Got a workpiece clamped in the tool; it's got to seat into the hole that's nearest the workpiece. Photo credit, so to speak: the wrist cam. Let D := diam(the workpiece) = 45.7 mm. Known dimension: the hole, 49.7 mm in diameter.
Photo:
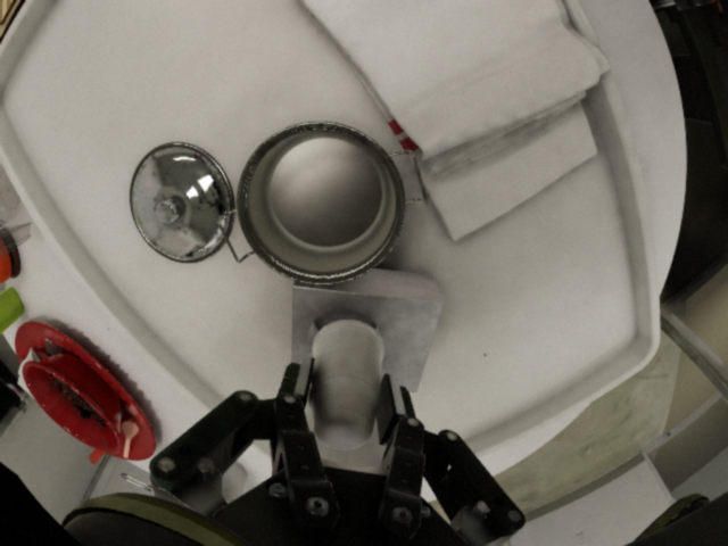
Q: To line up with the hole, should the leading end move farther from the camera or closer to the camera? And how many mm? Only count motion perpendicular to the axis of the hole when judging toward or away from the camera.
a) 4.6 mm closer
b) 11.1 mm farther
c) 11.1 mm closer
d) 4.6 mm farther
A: d

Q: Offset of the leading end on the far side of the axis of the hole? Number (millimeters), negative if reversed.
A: -4.6

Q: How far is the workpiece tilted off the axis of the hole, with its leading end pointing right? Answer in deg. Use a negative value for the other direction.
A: 0

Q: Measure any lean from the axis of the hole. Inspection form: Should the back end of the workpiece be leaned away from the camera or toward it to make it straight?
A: The back end should be leaned 4° away from the camera.

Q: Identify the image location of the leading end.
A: [348, 349]

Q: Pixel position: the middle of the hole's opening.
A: [344, 339]

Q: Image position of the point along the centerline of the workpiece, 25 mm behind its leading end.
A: [347, 374]

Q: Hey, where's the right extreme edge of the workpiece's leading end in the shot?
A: [383, 351]

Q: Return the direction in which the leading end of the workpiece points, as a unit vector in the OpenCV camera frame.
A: [-0.01, -0.38, 0.92]

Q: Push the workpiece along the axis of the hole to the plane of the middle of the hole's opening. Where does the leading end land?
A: [349, 334]

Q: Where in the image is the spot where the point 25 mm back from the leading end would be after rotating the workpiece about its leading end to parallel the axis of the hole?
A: [346, 376]
